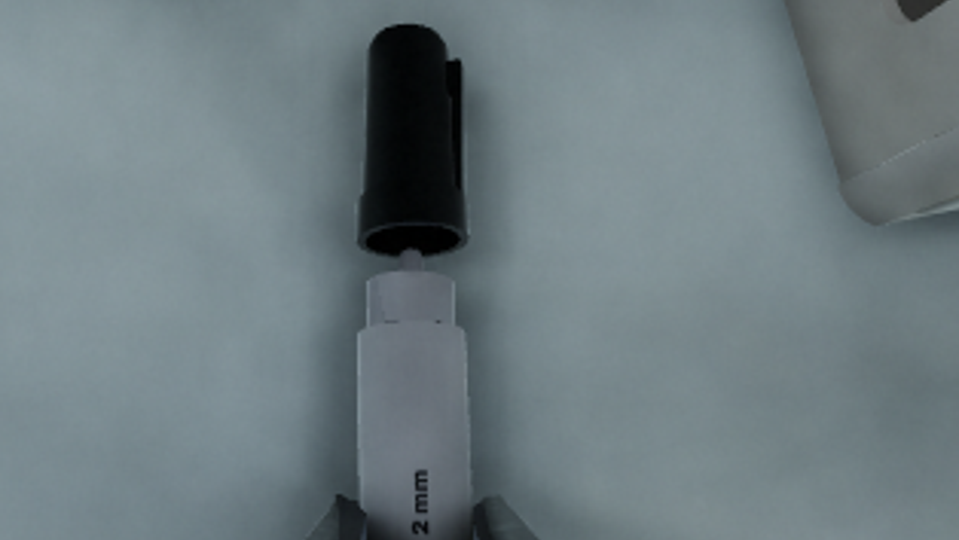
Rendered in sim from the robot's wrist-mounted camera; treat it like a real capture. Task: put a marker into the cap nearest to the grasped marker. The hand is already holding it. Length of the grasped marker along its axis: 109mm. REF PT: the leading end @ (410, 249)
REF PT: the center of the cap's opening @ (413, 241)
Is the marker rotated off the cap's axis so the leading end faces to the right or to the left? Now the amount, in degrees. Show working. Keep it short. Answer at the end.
Leading end at (410, 249)
30 mm back along its center line: (416, 451)
If it were straight, that would be at (416, 452)
The difference has a component of 0.0 px to the left
At about 7.15 px/mm, that's 0.0 / 7.15 = 0.0 mm
Its back end leans asin(0.0 / 30) = 0° that way
Final answer: 0 degrees
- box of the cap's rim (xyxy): [365, 224, 460, 256]
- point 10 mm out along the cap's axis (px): (414, 306)
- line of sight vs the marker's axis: 71 degrees
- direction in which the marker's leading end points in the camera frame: [-0.02, -0.96, 0.29]

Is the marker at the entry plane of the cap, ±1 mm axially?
yes
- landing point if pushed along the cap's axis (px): (410, 244)
